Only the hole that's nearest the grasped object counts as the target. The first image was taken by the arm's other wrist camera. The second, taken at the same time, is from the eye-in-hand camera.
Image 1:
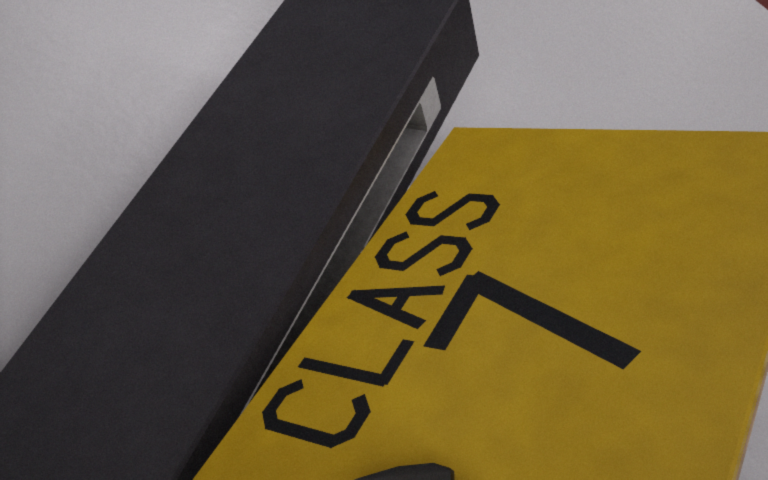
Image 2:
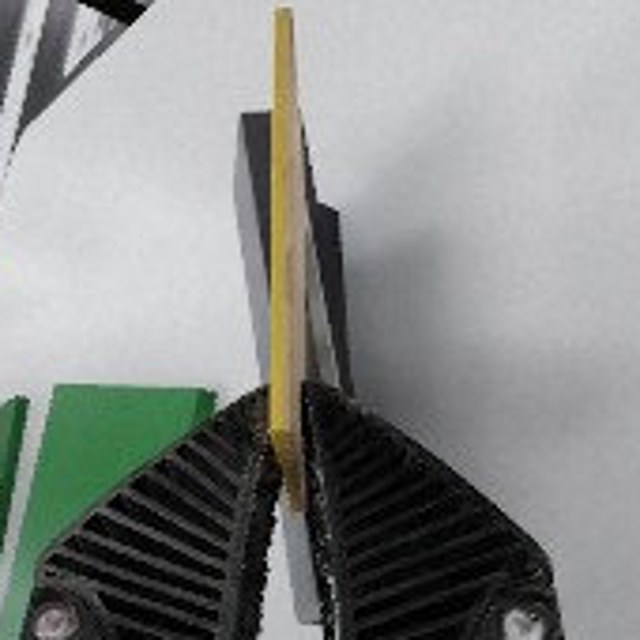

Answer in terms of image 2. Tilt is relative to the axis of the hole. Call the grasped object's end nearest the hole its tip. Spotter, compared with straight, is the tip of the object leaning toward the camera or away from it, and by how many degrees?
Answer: Away from the camera, 5°
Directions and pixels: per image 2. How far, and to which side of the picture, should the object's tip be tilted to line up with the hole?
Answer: 9° to the left
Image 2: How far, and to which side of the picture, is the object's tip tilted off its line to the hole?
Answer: 9° to the right
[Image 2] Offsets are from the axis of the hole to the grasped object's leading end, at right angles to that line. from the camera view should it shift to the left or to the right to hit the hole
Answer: to the right
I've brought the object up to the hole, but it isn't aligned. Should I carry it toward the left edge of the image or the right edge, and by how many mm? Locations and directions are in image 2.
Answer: The right edge, 3.9 mm
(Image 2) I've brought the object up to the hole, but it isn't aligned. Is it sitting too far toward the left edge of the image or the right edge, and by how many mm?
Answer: The left edge, 3.9 mm
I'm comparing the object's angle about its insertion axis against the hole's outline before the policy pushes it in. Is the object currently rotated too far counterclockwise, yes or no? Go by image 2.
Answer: No.
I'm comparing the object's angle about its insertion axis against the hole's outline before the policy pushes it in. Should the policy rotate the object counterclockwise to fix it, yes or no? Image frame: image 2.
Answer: Yes.
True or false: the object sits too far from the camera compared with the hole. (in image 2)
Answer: False
